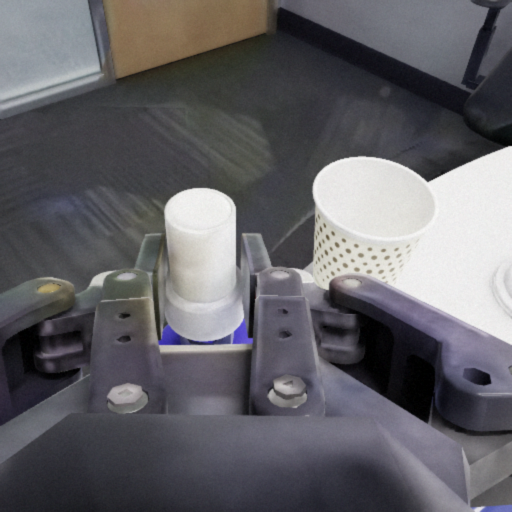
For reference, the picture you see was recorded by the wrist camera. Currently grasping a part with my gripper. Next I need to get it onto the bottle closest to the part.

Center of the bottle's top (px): (206, 323)
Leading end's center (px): (205, 309)
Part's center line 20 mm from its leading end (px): (203, 271)
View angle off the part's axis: 40 deg
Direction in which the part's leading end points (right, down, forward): [-0.04, 0.72, 0.69]
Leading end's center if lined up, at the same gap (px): (204, 281)
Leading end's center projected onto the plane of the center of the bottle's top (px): (207, 351)
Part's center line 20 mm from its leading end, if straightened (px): (203, 272)
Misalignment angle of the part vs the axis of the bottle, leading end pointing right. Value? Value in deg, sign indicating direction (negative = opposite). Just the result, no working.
0
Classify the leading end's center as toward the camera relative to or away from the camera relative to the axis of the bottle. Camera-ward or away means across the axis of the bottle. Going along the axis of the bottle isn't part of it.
Toward
